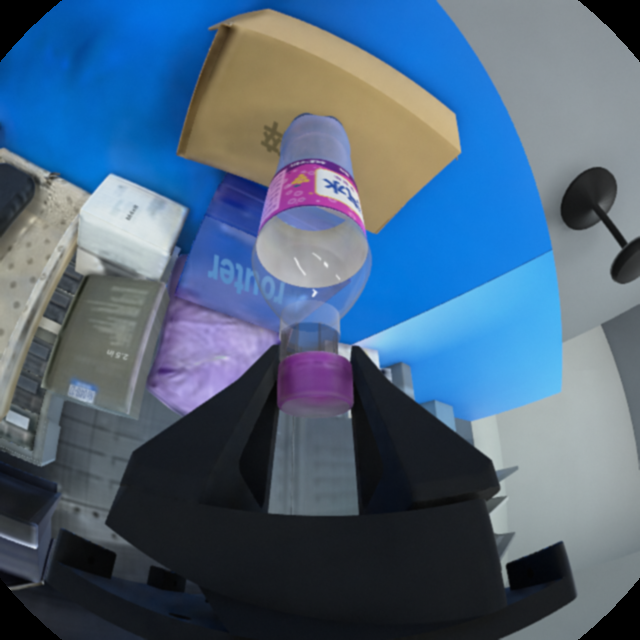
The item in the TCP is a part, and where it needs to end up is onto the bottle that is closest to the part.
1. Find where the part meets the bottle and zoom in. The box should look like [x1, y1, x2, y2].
[250, 330, 370, 450]
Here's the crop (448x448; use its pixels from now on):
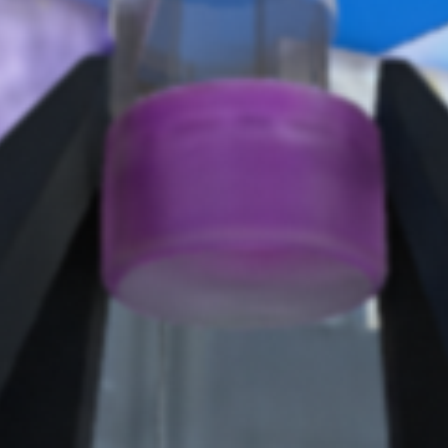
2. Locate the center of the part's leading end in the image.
[243, 145]
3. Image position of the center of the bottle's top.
[221, 127]
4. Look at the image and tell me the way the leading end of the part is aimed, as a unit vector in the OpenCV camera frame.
[-0.02, -0.81, 0.59]
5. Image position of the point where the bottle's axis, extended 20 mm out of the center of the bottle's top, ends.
[218, 307]
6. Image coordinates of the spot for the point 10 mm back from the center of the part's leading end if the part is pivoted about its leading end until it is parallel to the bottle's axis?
[242, 232]
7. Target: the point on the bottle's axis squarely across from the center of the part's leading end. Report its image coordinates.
[220, 139]
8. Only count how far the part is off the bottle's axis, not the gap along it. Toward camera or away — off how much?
1.6 mm away from the camera.
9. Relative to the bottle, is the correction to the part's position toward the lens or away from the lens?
Toward the lens
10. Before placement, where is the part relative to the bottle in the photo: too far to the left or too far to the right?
It's too far to the right.
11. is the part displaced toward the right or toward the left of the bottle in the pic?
toward the right
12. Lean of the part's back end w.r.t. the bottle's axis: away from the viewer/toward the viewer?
Toward
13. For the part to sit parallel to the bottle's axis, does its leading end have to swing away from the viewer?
No
